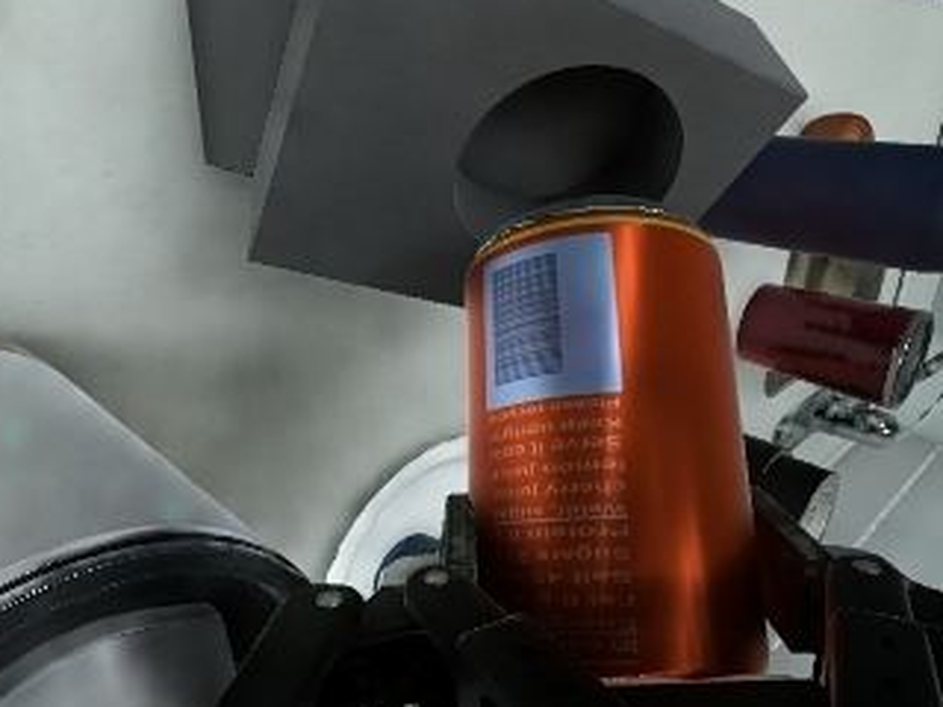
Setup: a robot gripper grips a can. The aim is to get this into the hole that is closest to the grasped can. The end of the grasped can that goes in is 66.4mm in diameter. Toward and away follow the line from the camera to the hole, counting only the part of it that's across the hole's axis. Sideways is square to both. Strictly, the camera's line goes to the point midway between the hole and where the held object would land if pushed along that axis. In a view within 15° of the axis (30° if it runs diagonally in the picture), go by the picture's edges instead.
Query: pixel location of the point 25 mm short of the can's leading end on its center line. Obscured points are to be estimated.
(591,334)
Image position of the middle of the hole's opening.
(567,177)
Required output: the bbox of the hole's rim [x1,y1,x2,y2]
[453, 66, 683, 262]
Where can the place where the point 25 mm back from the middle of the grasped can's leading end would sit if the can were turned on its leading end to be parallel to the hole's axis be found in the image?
(610,316)
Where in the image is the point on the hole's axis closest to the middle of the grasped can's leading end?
(591,245)
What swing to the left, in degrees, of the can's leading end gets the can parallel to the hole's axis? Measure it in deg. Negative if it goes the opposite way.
+14
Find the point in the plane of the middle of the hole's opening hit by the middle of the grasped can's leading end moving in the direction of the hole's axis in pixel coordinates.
(563,178)
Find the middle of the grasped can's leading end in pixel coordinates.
(586,246)
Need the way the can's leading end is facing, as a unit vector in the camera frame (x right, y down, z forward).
[-0.01, -0.97, 0.25]
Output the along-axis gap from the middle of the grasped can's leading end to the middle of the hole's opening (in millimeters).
28.5
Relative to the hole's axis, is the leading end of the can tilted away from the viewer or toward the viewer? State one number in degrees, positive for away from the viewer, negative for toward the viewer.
-16
